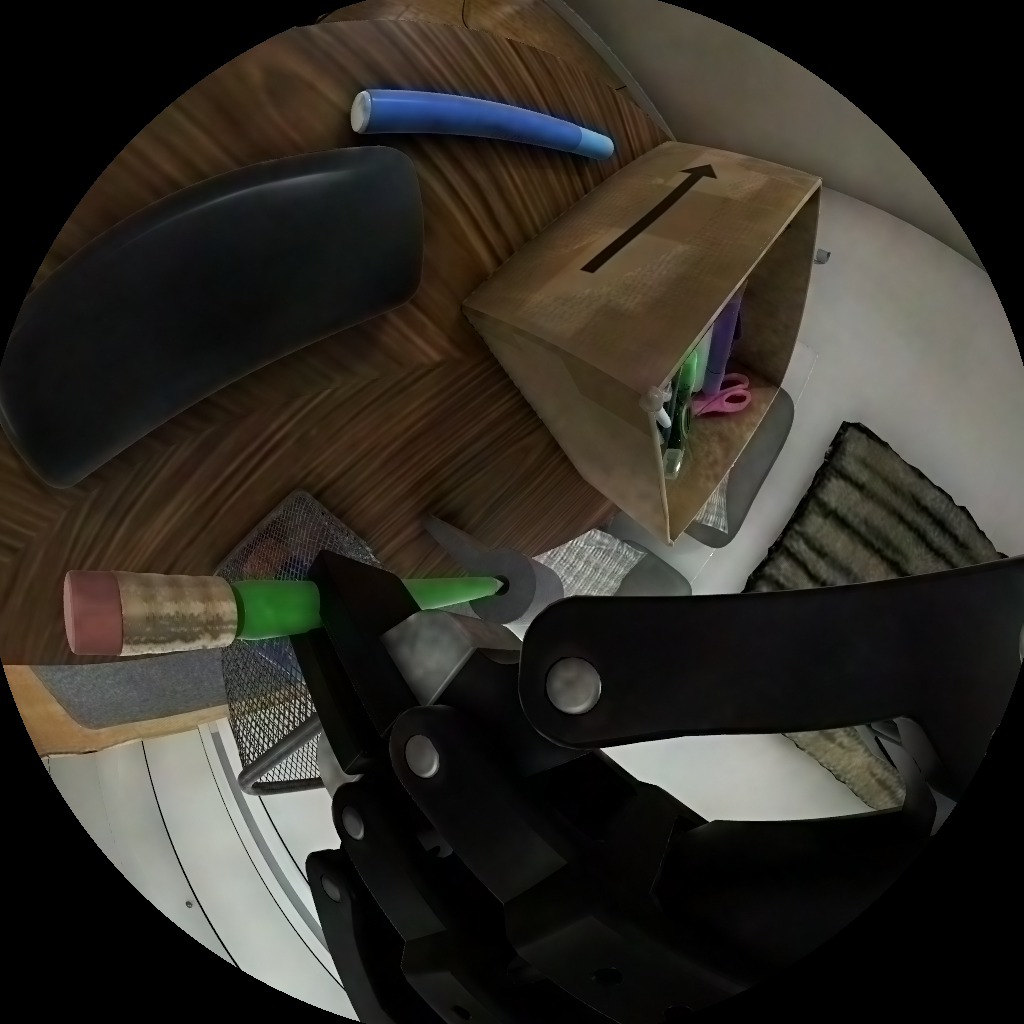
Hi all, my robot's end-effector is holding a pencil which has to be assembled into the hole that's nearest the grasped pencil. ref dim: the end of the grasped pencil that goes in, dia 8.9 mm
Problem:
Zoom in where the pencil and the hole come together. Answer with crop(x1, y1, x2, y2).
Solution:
crop(460, 550, 560, 650)
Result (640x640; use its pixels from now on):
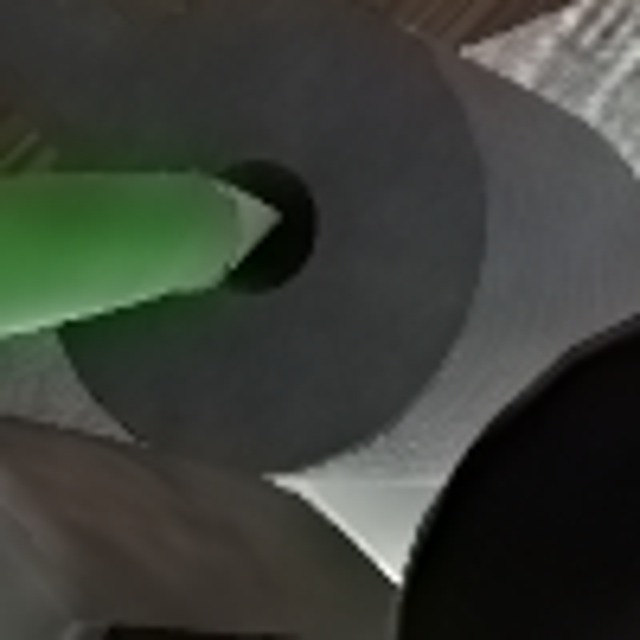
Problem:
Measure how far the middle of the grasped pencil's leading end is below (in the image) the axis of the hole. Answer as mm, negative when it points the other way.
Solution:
-1.2
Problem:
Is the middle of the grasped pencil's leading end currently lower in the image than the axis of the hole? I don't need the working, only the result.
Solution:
no
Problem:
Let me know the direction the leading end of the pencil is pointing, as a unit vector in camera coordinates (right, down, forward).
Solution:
[0.23, 0.15, 0.96]
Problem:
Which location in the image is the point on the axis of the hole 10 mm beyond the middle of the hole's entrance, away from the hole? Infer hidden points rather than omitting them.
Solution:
(201, 211)
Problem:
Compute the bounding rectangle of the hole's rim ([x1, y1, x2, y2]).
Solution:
[193, 159, 317, 294]
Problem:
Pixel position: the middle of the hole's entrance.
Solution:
(254, 226)
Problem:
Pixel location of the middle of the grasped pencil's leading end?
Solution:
(271, 216)
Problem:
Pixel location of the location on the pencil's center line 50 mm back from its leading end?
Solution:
(65, 246)
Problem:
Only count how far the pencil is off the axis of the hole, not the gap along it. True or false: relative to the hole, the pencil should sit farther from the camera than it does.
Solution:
True
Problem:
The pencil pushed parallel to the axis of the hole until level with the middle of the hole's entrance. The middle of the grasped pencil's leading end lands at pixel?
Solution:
(284, 220)
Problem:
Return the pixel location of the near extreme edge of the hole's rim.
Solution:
(314, 244)
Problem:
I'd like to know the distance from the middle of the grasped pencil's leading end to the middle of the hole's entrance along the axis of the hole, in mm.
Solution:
2.6 mm
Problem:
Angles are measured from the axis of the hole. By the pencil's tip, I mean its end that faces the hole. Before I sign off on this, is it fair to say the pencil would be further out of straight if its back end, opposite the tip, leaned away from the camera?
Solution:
No
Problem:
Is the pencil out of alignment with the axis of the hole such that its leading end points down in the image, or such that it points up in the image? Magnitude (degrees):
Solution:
up, 6°
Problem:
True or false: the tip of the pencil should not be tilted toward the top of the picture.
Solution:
True
